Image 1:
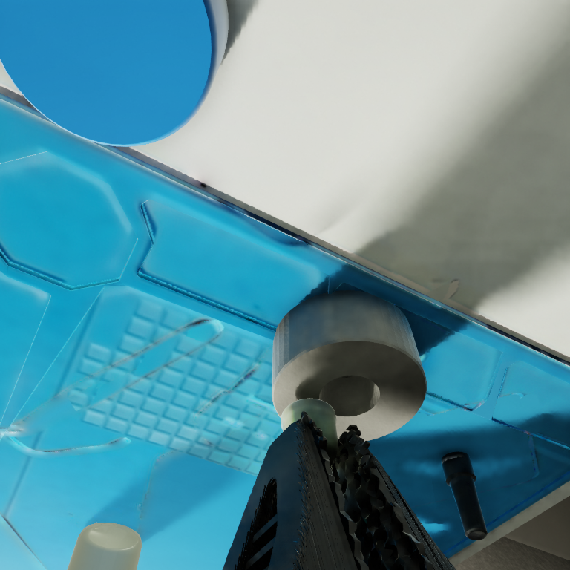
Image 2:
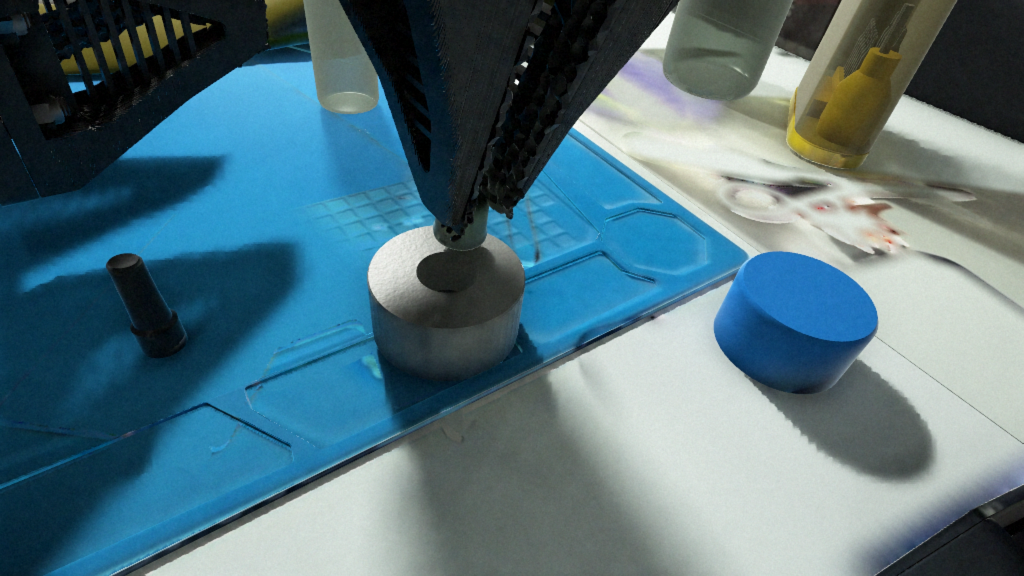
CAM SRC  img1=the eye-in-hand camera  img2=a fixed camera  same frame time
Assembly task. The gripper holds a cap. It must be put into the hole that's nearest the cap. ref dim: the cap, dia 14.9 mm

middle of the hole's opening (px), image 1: (349, 396)
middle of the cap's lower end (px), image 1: (308, 418)
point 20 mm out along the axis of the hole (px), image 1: (358, 461)
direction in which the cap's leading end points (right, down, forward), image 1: [-0.04, -0.53, 0.85]
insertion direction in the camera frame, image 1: [-0.01, -0.60, 0.80]
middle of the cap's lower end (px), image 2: (460, 232)
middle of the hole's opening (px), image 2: (447, 271)
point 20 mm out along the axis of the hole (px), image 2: (448, 209)
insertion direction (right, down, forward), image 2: [-0.10, 0.73, 0.68]
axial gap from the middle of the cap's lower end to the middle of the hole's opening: 5 mm
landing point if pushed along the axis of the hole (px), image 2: (459, 245)
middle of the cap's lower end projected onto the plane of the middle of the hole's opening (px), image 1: (307, 404)
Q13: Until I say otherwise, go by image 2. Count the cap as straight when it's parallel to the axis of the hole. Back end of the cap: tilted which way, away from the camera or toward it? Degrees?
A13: Toward the camera, 4°
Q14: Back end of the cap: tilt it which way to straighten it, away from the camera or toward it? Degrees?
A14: Away from the camera, 4°
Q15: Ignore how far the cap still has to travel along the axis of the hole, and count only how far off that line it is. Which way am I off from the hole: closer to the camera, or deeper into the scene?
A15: Deeper into the scene.
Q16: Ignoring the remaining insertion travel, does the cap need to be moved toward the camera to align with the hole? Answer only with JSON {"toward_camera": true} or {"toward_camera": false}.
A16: {"toward_camera": true}
